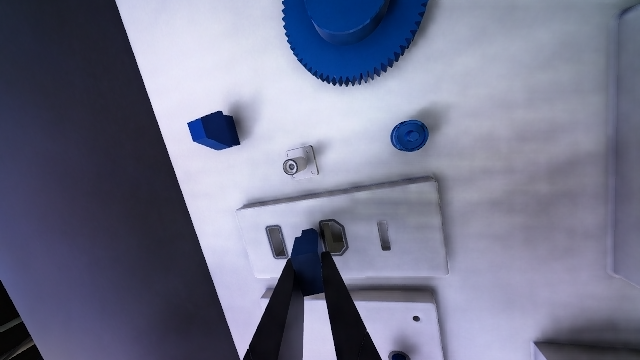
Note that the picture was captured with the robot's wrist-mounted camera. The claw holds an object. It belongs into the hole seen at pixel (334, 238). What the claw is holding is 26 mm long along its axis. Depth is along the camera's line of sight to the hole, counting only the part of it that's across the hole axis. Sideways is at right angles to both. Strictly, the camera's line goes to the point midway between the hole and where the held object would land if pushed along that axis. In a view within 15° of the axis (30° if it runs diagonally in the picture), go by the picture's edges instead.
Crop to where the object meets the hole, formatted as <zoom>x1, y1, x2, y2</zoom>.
<zoom>260, 170, 360, 270</zoom>
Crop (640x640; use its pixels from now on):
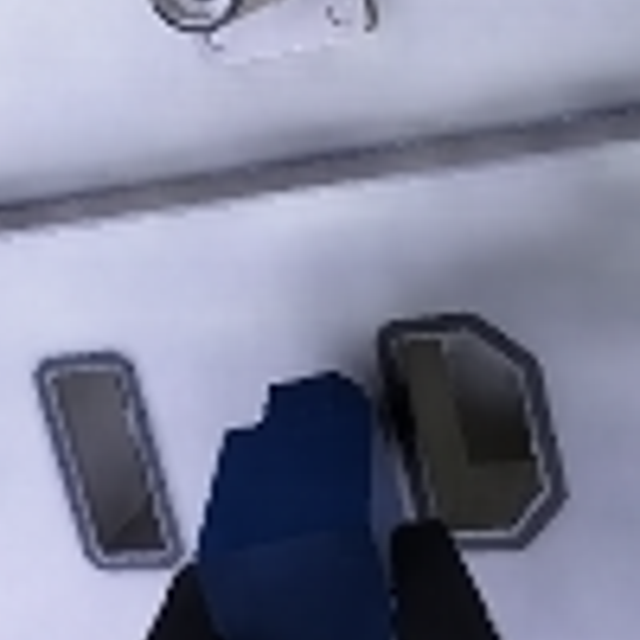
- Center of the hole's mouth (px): (474, 435)
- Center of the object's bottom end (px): (337, 457)
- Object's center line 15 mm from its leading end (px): (329, 566)
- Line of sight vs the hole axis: 31°
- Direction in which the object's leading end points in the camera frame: [0.00, -0.24, 0.97]
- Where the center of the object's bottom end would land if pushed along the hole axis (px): (347, 440)
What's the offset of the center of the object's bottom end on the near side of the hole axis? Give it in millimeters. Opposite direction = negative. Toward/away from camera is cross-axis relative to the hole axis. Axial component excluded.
-6.8
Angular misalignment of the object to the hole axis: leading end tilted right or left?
Left
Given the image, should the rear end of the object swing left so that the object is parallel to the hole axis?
Yes
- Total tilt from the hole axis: 15°
